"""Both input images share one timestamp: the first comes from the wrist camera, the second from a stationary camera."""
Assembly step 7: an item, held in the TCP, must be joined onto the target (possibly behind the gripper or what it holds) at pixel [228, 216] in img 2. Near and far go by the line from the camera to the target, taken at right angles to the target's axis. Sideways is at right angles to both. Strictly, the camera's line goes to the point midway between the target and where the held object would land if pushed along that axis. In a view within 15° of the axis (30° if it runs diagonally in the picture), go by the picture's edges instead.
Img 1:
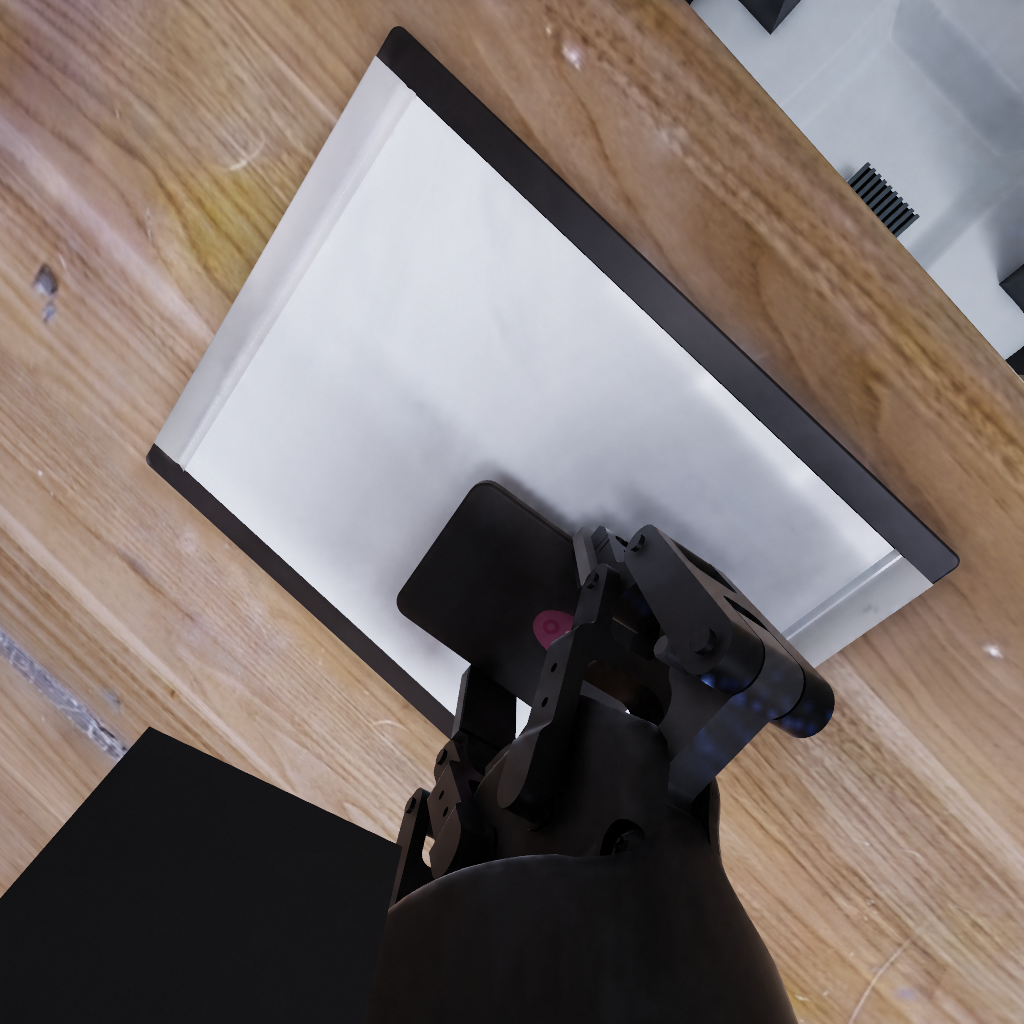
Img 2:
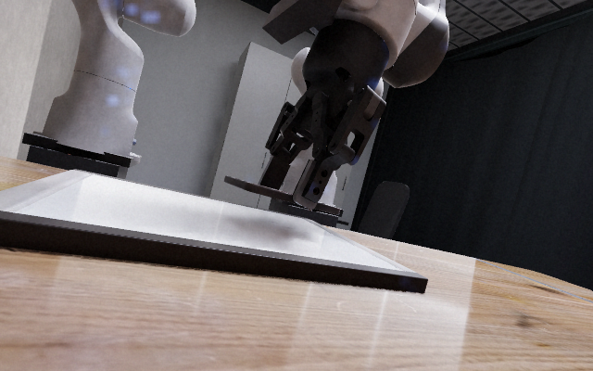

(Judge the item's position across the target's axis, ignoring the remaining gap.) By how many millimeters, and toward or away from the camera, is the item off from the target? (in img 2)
5 mm away from the camera.

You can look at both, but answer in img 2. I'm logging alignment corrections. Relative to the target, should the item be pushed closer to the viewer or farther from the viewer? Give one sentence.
It should be pushed closer to the viewer.

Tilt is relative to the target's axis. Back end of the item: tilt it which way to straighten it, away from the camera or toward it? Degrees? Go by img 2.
Toward the camera, 2°

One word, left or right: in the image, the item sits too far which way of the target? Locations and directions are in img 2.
right

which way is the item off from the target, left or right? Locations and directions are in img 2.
right

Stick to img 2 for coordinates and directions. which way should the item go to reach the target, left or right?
left
